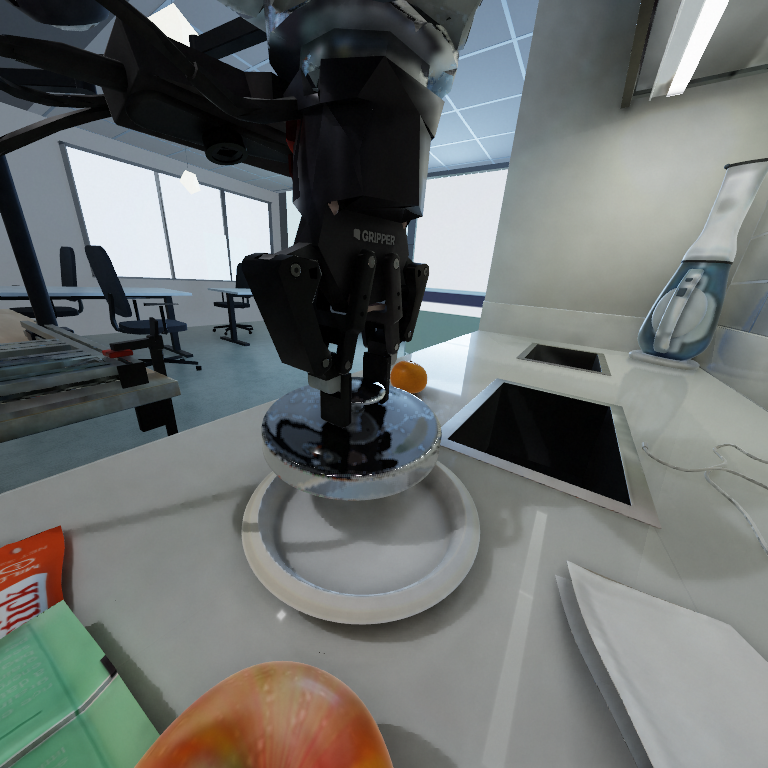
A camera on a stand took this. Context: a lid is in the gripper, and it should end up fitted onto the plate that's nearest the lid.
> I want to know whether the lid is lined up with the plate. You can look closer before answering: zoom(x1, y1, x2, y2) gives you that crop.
zoom(110, 230, 530, 650)
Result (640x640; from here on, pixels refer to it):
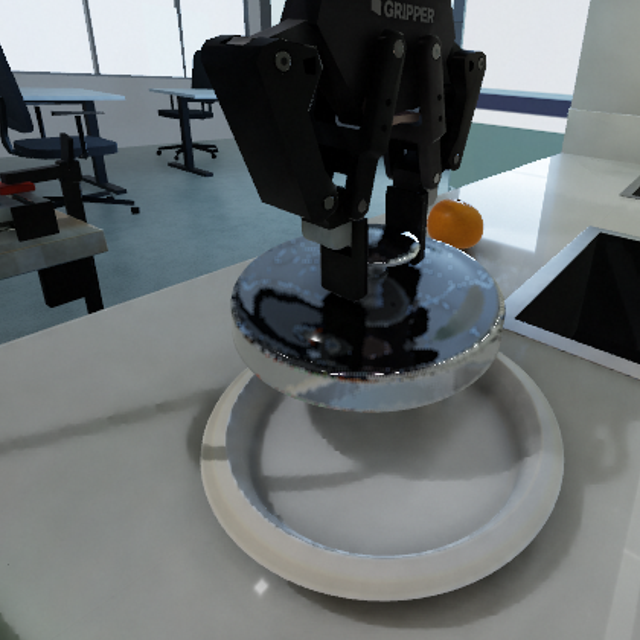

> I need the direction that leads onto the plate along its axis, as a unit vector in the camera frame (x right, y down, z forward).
[-0.07, 0.94, 0.34]

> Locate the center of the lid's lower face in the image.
(371, 312)

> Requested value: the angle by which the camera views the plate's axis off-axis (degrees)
48.9

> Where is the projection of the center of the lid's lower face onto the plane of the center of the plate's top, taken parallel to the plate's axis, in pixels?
(370, 356)

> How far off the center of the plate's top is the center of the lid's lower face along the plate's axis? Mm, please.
26.2 mm

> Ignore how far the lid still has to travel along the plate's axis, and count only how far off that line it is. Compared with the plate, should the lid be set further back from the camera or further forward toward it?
Further forward

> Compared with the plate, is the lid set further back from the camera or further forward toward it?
Further back

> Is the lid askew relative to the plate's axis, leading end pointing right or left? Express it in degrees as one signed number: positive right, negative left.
-1.2

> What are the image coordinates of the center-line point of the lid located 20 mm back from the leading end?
(373, 278)

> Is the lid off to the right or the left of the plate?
It's off to the left.

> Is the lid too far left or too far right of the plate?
left

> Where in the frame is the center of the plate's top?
(390, 405)

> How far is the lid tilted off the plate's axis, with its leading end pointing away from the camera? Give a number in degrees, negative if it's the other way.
+5.4

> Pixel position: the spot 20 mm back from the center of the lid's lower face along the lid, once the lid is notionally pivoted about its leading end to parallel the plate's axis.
(373, 276)
